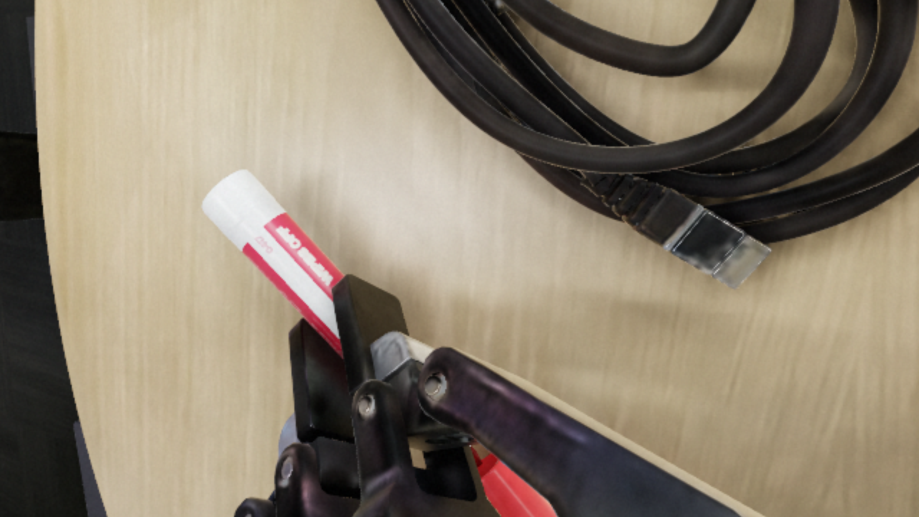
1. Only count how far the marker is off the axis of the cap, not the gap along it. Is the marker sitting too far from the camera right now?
No
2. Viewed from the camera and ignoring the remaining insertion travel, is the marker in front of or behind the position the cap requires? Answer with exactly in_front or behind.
in_front
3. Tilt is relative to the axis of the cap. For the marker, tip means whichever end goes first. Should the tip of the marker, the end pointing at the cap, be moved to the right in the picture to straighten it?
No
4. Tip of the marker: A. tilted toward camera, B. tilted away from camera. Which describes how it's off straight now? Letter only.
B
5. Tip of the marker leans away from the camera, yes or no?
Yes
